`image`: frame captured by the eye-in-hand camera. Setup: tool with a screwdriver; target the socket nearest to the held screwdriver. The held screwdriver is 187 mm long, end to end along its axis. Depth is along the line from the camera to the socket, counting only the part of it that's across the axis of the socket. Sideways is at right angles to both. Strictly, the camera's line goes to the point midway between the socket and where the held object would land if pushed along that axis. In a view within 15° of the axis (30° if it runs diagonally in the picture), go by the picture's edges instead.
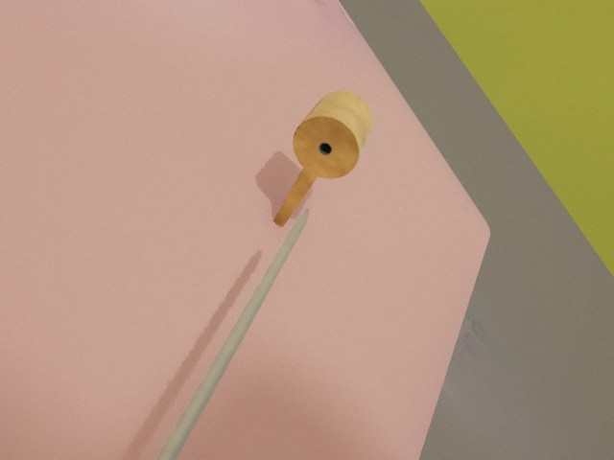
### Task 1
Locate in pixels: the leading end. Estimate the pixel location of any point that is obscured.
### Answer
x=307, y=210

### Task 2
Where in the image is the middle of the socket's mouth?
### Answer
x=325, y=148

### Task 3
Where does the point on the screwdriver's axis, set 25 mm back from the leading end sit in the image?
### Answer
x=286, y=248

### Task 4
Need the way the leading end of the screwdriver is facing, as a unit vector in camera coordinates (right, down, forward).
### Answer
[0.29, -0.55, 0.78]

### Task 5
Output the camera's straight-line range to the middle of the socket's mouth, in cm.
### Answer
20.6 cm

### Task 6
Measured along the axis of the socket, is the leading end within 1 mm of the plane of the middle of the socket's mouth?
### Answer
No

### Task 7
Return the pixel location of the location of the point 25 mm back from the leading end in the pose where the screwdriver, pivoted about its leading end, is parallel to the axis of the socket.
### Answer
x=285, y=248

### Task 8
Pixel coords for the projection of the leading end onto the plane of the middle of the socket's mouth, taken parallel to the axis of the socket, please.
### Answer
x=329, y=171

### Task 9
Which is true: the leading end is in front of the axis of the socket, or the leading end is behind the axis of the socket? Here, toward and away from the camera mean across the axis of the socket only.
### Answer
Behind

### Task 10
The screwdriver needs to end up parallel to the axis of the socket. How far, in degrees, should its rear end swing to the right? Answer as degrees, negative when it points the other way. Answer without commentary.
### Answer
-0.1

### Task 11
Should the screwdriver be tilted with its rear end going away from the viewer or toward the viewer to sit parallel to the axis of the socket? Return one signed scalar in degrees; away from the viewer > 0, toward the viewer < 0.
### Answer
0.9
